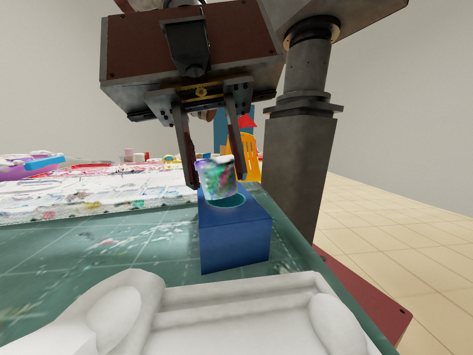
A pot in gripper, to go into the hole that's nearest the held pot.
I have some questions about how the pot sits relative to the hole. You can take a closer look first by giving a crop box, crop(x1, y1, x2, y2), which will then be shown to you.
crop(160, 130, 260, 230)
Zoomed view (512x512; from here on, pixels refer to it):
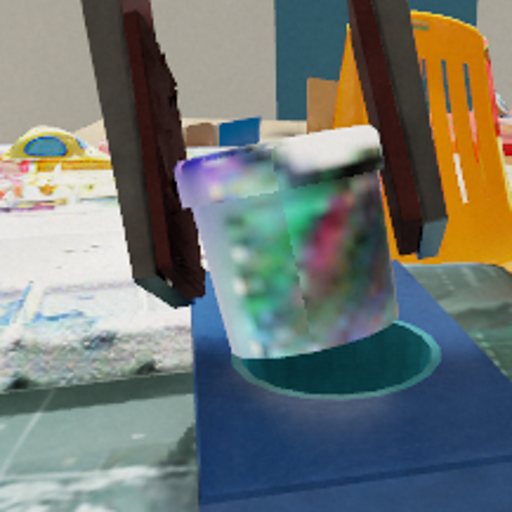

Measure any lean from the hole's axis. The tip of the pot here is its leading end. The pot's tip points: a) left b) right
b

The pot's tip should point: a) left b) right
a

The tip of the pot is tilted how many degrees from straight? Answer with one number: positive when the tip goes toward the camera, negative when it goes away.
+10°
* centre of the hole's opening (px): (337, 350)
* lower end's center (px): (316, 330)
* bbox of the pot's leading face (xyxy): [231, 306, 399, 358]
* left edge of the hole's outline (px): (240, 351)
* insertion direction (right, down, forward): [-0.02, 0.96, 0.28]
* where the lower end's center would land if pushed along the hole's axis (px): (316, 351)
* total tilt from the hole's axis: 15°
